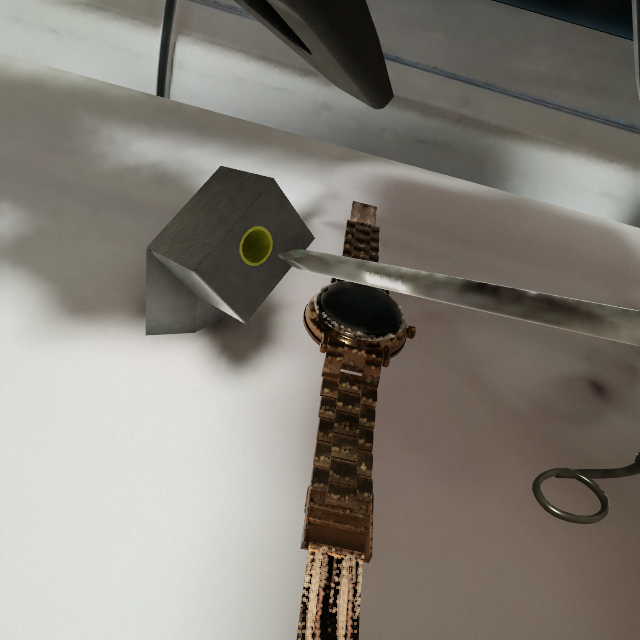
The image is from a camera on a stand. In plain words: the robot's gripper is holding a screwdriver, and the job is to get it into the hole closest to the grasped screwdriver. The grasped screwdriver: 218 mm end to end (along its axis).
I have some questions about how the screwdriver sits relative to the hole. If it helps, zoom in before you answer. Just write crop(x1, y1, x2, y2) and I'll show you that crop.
crop(210, 200, 340, 330)
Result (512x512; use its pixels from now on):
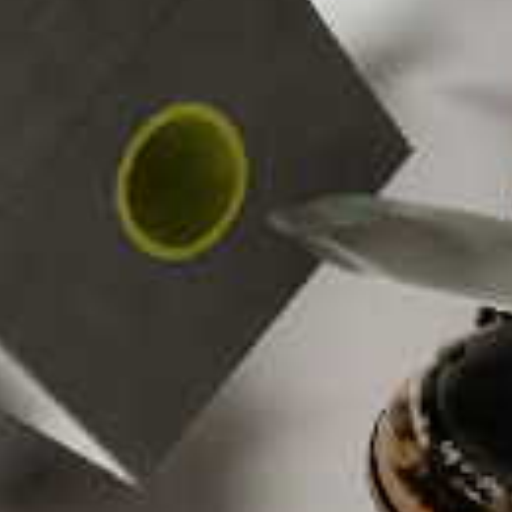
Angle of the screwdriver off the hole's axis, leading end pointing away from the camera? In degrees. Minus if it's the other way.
1
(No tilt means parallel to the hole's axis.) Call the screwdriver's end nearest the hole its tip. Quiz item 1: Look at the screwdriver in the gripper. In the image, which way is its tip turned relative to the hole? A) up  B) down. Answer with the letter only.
B
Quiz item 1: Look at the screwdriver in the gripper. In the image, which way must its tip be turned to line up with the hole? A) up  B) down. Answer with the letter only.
A
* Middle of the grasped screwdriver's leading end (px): (272, 216)
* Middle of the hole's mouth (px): (182, 182)
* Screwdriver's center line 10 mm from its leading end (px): (368, 236)
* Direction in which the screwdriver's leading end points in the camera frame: [-0.68, -0.21, 0.70]
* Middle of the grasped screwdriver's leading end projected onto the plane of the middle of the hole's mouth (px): (183, 181)
